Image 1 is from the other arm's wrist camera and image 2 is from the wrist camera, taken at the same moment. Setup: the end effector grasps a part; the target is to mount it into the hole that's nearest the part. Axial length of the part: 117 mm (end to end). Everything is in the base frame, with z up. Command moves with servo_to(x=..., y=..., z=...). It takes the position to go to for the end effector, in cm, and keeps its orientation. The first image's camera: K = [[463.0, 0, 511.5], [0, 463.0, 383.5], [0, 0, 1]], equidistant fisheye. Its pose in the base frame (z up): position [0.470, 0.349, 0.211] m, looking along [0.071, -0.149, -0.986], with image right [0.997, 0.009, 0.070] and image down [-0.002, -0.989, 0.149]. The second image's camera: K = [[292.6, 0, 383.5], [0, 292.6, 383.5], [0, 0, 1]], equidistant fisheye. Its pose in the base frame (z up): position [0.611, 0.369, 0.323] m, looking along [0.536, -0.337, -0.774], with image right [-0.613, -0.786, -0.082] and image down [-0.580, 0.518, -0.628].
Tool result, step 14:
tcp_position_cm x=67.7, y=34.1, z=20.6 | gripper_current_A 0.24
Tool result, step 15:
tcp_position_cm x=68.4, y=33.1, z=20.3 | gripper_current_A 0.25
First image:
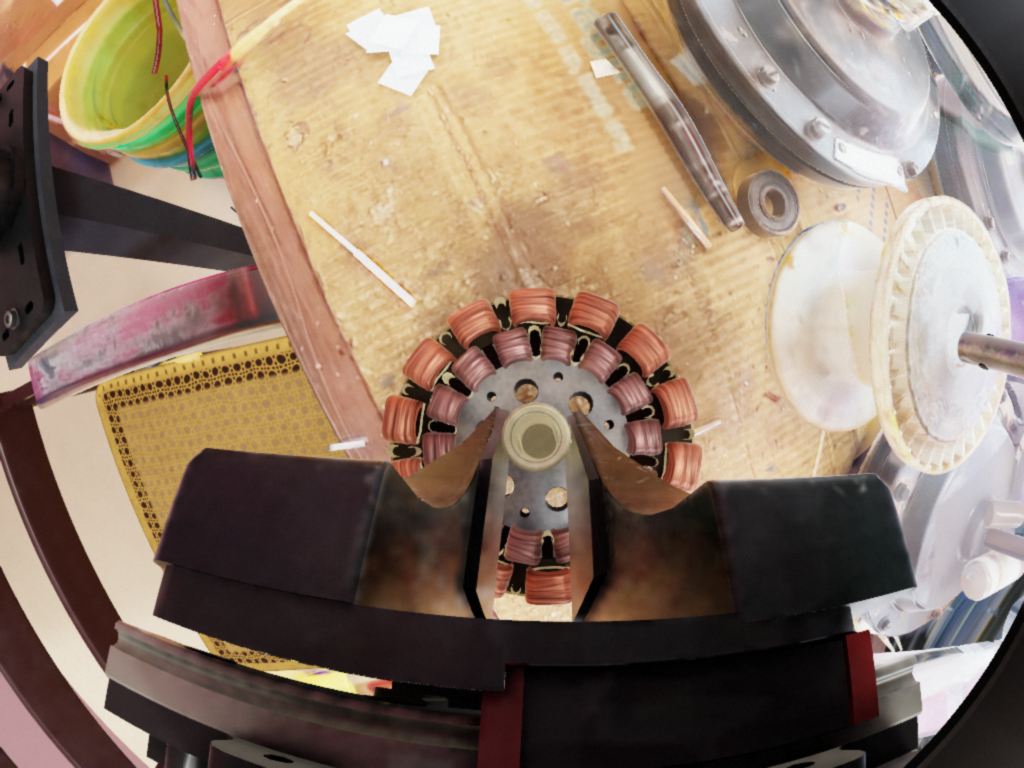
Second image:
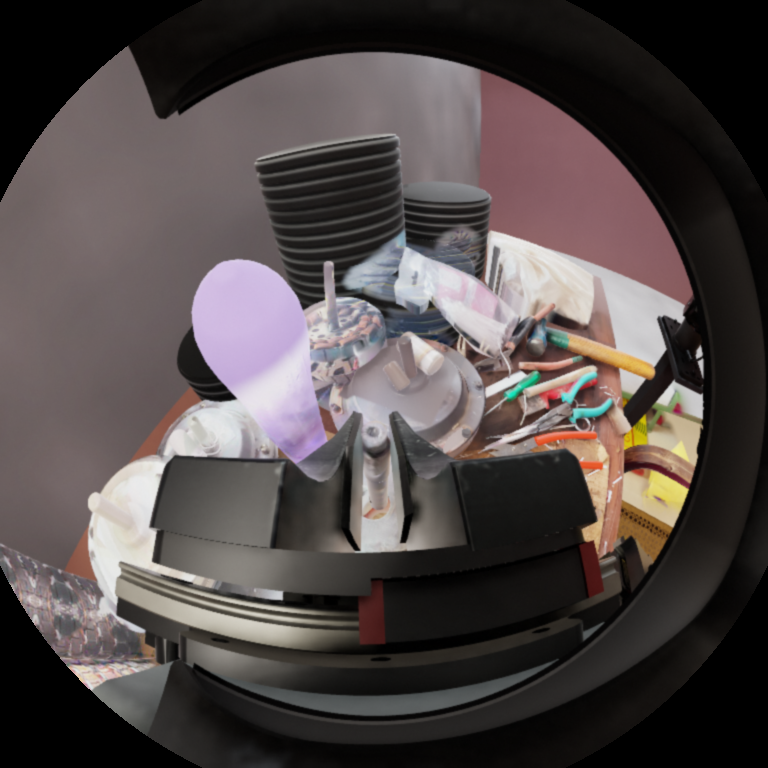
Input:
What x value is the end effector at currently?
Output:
68.4
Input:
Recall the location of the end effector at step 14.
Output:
x=67.7, y=34.1, z=20.6
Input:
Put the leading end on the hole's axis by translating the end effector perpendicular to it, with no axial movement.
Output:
servo_to(x=68.7, y=33.5, z=20.3)
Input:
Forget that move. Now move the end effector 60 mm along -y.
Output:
servo_to(x=68.4, y=27.1, z=20.3)
